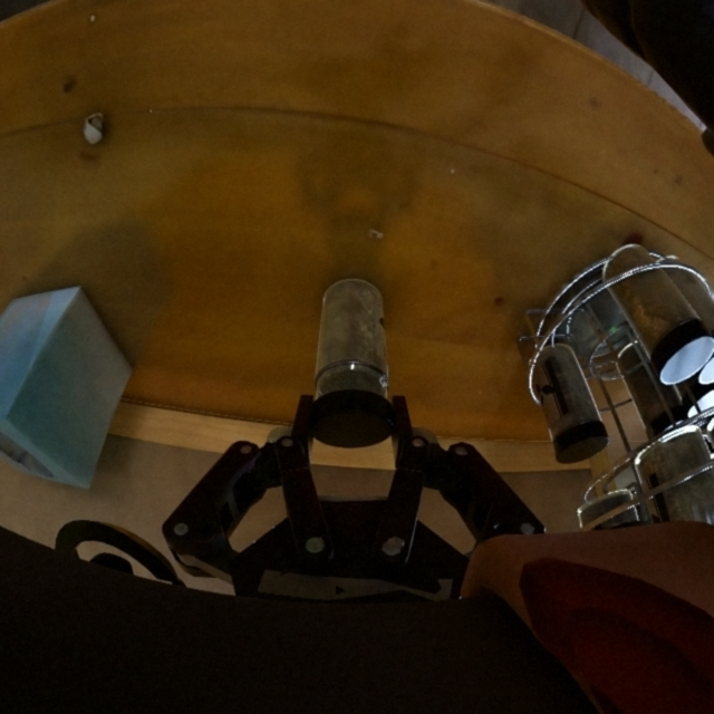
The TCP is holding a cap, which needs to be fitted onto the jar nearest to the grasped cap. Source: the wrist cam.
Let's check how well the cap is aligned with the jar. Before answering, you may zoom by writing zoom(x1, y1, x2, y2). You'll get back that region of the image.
zoom(290, 330, 450, 490)
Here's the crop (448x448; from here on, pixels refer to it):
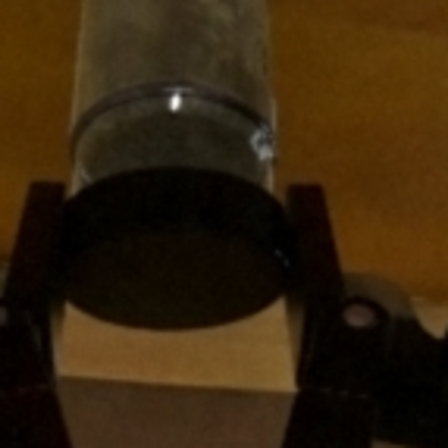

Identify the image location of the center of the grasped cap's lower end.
(172, 228)

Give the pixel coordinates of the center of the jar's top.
(172, 202)

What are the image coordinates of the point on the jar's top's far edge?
(171, 254)

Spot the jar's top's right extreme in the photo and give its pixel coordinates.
(273, 203)

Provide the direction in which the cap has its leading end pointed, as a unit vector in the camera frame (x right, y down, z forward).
[-0.02, -0.79, 0.61]

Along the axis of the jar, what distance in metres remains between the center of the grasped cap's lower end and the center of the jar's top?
0.008 m

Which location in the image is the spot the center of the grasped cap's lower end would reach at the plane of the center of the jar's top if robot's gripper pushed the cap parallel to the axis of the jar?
(172, 195)

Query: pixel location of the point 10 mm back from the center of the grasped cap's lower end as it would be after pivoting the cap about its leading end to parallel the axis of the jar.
(171, 272)

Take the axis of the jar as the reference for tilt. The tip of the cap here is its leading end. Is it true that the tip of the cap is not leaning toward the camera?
No

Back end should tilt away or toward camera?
toward

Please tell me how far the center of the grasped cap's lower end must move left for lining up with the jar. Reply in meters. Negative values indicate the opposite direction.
0.000

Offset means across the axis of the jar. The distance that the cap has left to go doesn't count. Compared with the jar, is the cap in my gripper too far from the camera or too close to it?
It's too close to the camera.
